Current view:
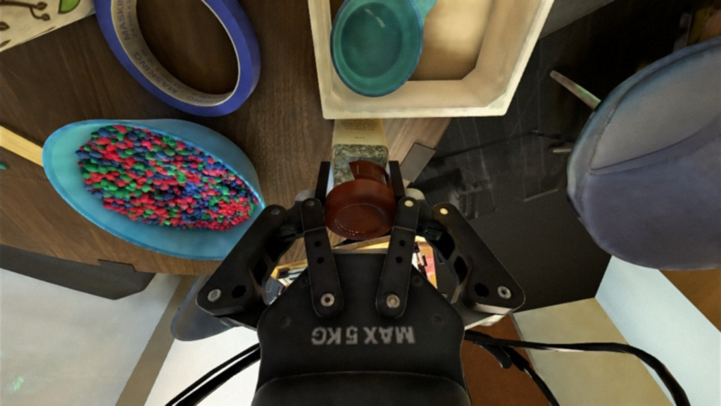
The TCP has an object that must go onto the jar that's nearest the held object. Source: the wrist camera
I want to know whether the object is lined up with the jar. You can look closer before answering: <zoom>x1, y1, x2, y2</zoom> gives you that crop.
<zoom>300, 150, 420, 270</zoom>
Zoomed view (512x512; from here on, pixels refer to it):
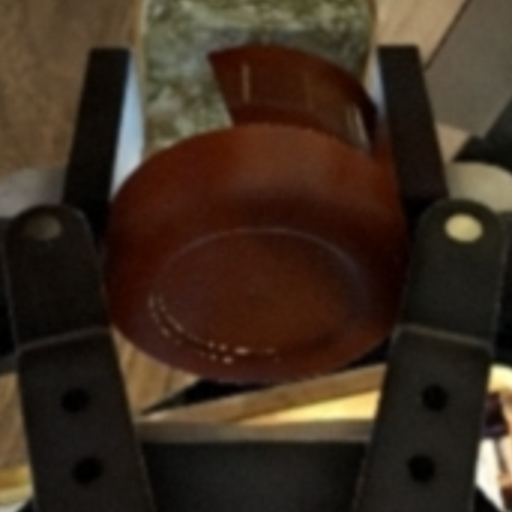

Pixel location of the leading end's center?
(256, 234)

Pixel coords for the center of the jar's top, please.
(256, 192)

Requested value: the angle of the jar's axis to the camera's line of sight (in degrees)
43°

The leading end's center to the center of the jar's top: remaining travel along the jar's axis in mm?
14.0 mm

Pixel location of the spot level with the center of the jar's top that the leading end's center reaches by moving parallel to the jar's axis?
(254, 172)

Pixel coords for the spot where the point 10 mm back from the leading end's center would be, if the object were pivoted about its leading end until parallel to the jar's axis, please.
(257, 285)

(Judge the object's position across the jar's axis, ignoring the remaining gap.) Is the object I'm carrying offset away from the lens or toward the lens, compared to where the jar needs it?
It's offset toward the lens.

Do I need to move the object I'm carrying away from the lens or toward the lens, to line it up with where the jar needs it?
I need to move it away from the lens.

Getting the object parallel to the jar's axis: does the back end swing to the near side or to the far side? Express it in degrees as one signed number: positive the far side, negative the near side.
-3

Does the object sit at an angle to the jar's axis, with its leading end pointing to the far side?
No

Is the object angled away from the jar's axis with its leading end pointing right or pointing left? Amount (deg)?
Right, 1°
